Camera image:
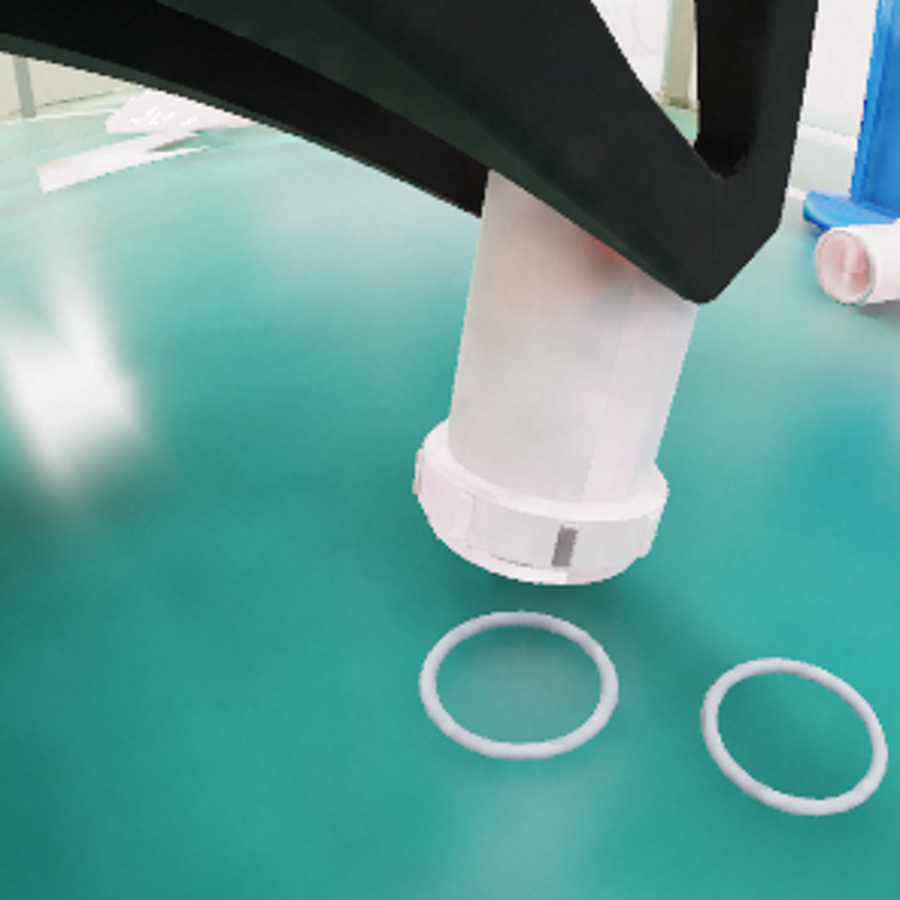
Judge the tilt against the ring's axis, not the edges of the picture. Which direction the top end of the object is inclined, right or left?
It is inclined to the right.
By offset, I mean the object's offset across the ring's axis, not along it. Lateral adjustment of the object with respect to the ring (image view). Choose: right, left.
Left
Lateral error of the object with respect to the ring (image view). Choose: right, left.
Right
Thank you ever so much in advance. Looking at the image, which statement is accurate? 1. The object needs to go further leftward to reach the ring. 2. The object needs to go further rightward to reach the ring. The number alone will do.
1
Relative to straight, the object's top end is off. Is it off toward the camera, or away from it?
away
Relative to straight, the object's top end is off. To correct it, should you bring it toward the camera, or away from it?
toward
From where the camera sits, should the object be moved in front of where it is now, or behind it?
in front
